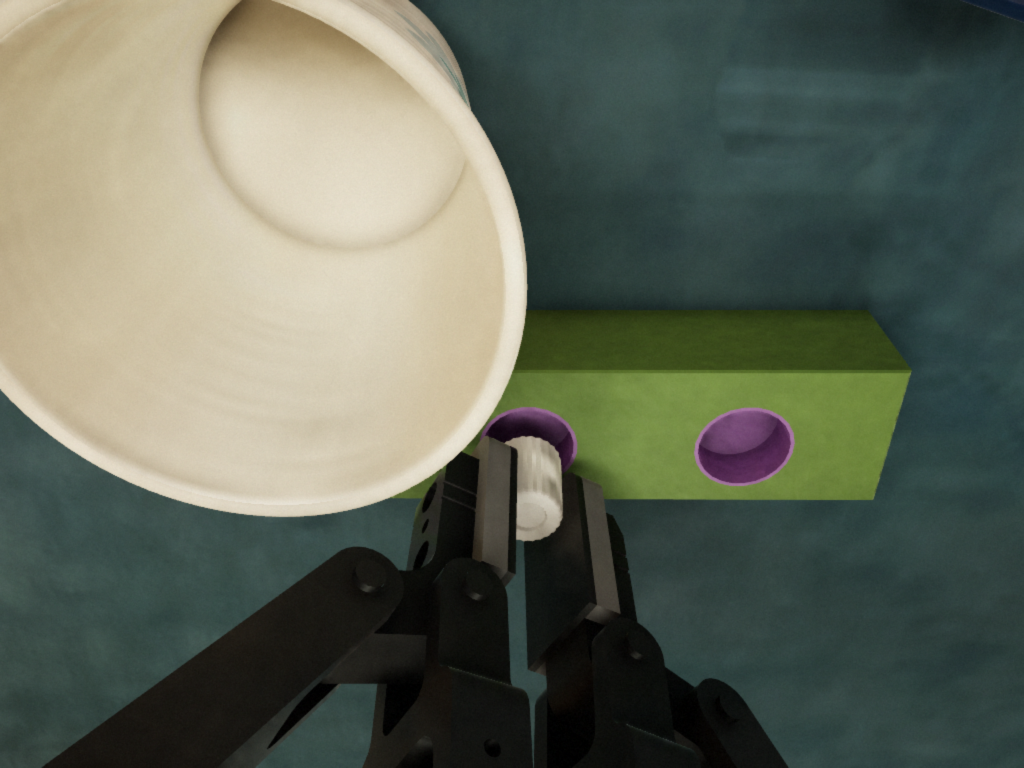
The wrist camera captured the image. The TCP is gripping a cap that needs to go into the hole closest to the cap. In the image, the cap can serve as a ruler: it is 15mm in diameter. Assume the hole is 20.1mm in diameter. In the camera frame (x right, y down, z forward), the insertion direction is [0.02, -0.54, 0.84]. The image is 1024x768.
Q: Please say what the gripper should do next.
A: Shift the cap 2 mm toward the viewer. Then push it straight in.
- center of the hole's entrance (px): x=528, y=447
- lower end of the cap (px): x=526, y=462
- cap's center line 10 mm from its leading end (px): x=527, y=491
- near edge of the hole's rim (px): x=528, y=410
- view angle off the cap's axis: 38°
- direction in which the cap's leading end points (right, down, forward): [0.00, -0.55, 0.84]
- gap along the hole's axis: 3 mm
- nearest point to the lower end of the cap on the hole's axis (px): x=528, y=454
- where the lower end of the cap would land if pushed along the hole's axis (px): x=526, y=455
